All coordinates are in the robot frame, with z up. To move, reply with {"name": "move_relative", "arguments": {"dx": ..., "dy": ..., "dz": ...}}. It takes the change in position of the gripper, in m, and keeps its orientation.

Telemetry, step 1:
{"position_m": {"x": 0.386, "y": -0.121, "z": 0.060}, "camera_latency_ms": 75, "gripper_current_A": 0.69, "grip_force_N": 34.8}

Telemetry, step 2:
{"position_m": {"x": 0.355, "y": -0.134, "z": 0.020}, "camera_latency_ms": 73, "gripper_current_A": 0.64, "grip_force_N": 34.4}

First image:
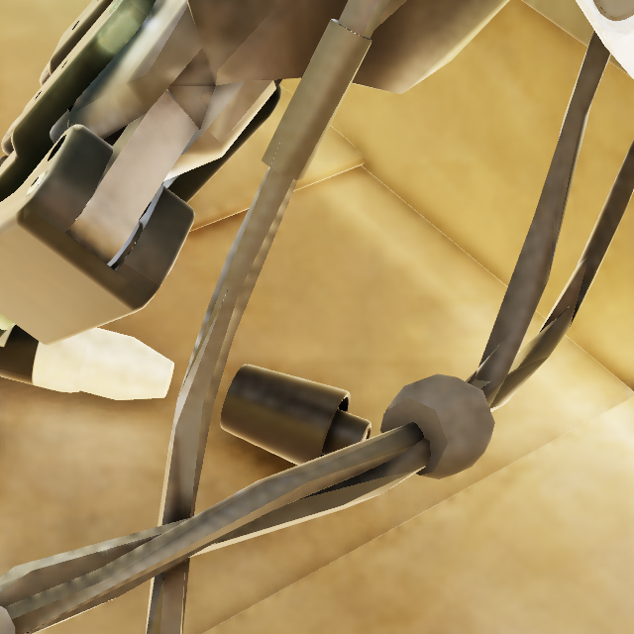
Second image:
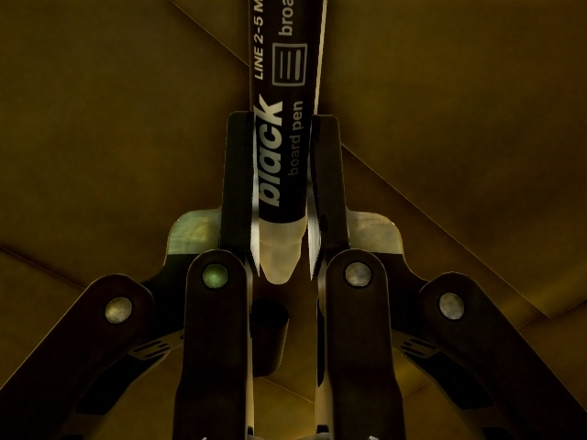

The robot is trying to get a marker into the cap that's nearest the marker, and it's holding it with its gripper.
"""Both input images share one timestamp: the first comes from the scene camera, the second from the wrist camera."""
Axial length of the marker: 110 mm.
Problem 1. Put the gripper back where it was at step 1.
{"name": "move_relative", "arguments": {"dx": 0.031, "dy": 0.013, "dz": 0.040}}

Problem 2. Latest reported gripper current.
0.64 A

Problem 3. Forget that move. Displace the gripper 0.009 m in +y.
{"name": "move_relative", "arguments": {"dx": 0.000, "dy": 0.009, "dz": 0.000}}
